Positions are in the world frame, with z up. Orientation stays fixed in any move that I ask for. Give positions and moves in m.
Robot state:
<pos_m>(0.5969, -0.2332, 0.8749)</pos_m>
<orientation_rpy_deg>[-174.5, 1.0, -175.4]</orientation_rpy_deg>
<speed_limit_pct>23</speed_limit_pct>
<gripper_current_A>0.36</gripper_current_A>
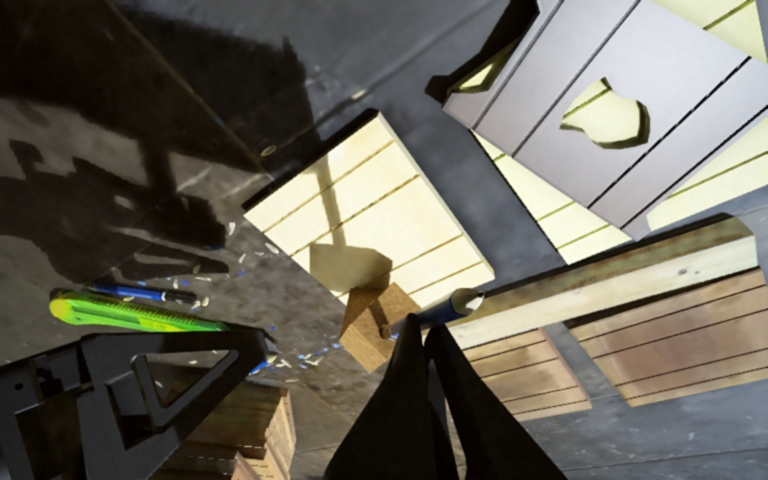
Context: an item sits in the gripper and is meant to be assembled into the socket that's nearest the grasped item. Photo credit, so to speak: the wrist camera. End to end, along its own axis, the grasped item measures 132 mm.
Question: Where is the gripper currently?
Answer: (0.5969, -0.2332, 0.8749)
